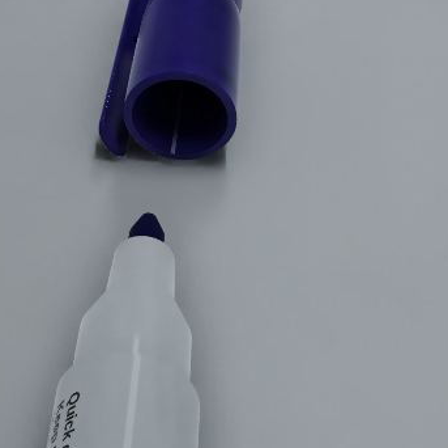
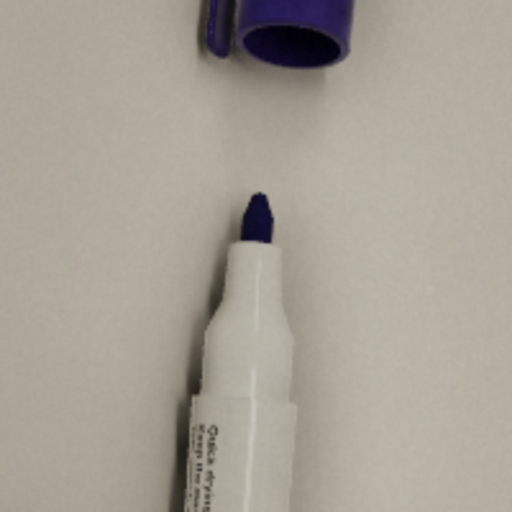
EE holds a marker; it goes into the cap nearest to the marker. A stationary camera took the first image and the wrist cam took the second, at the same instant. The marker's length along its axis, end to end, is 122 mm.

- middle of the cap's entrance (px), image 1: (179,117)
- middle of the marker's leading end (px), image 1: (149,216)
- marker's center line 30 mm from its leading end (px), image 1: (126,414)
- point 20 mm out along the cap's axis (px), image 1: (166,221)
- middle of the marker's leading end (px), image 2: (259,191)
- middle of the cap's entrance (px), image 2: (292,47)
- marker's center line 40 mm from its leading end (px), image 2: (238,481)
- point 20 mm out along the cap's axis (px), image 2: (275,202)
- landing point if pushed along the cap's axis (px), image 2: (274,46)
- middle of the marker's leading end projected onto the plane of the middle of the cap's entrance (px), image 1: (163,120)
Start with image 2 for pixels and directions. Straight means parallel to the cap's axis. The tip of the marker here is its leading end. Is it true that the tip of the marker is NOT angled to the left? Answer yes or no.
no
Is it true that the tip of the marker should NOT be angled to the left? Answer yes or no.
yes
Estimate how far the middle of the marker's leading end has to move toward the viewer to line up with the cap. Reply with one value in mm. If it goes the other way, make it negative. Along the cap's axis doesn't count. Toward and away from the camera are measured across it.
0.3
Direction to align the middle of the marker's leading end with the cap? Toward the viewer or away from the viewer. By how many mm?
toward, 0.3 mm
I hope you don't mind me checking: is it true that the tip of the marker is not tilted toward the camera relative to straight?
Yes
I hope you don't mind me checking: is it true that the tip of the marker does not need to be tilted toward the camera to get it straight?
No
